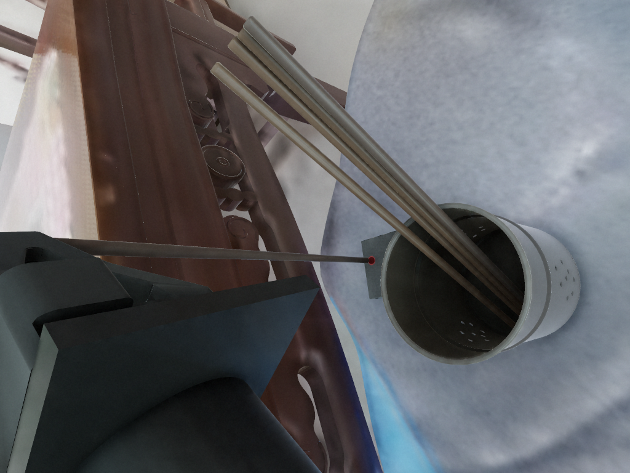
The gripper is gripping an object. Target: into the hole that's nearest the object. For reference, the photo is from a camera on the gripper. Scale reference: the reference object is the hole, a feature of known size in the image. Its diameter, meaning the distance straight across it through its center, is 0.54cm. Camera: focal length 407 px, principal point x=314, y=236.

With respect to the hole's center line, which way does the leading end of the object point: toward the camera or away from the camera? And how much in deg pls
0°
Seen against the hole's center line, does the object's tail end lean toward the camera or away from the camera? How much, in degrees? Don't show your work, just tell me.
0°
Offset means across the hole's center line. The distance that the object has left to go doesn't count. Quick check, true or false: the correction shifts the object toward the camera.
False
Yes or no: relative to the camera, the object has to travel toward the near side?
No
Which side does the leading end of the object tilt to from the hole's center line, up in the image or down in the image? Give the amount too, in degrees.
0°
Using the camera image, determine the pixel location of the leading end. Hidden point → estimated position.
x=367, y=260
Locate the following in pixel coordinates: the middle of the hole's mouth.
x=371, y=260
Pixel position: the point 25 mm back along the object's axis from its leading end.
x=344, y=259
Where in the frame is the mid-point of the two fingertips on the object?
x=20, y=243
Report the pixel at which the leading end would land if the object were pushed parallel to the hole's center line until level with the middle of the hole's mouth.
x=374, y=260
